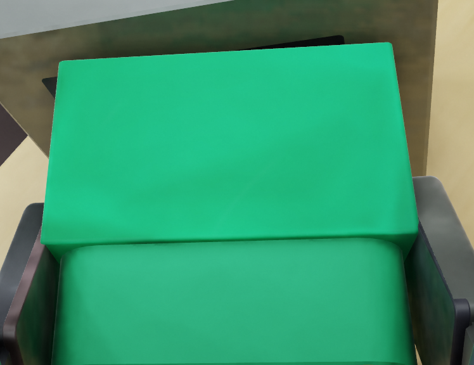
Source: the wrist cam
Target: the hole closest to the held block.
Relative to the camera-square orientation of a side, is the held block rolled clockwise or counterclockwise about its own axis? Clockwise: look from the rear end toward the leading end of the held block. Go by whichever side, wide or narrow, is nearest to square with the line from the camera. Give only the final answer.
Counterclockwise
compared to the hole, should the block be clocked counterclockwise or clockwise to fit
counterclockwise
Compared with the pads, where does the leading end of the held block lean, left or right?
Right
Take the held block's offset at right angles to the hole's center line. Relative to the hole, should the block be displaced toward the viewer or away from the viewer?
Away from the viewer
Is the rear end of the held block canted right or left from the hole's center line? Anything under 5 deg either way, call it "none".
none
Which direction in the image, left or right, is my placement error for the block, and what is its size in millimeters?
Right, 5.0 mm
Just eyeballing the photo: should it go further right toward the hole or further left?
It should go further left.
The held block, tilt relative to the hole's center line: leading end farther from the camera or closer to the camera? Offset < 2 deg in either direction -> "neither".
neither
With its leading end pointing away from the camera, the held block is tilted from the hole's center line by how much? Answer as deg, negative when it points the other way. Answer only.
-1
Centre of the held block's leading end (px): [225, 96]
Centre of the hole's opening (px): [202, 101]
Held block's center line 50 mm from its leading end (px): [230, 336]
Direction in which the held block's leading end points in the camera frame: [0.01, -0.89, 0.45]
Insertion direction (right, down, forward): [0.03, -0.89, 0.46]
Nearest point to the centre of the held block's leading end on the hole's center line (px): [201, 127]
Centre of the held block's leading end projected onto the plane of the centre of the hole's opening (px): [225, 70]
